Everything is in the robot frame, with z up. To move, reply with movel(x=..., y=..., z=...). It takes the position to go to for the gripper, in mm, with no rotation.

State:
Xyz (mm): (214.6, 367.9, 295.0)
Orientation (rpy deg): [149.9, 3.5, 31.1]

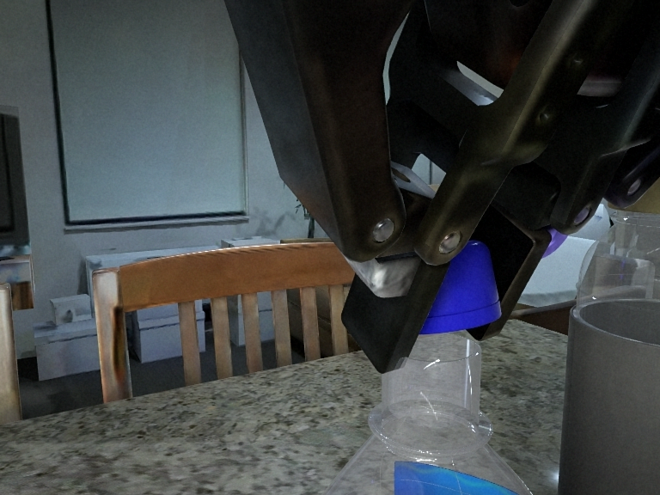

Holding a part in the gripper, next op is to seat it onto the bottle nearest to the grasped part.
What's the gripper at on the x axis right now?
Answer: 214.6 mm
